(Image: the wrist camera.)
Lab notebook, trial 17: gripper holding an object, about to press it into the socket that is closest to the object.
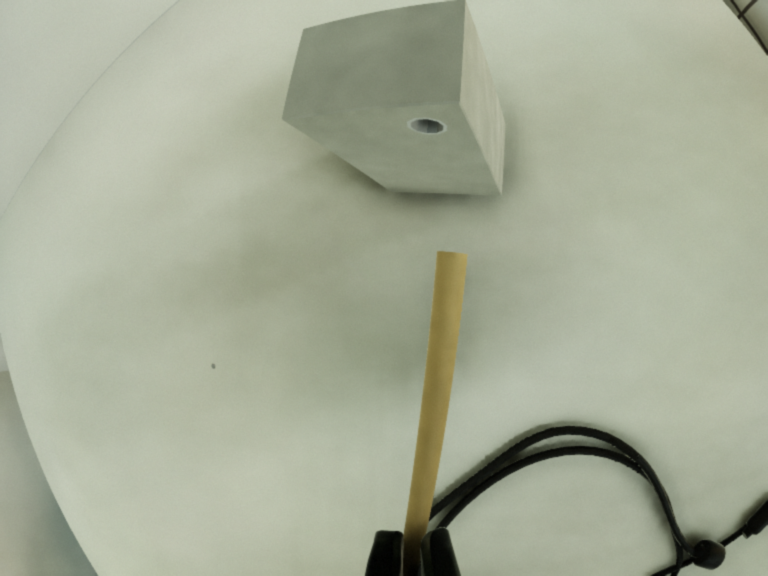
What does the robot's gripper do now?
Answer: Swing the object's back end 3° toward the camera, pivoting on its leading end. Move the object 0.83 cm left and 0.10 cm away from the camera. Then slide it straight in.
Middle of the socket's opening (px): (427, 126)
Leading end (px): (452, 252)
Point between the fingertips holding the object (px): (411, 544)
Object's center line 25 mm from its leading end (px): (439, 368)
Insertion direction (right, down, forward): [0.12, -0.99, -0.01]
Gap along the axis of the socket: 2.87 cm
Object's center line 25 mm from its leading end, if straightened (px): (437, 369)
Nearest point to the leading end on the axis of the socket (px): (413, 248)
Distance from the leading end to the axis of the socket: 0.83 cm
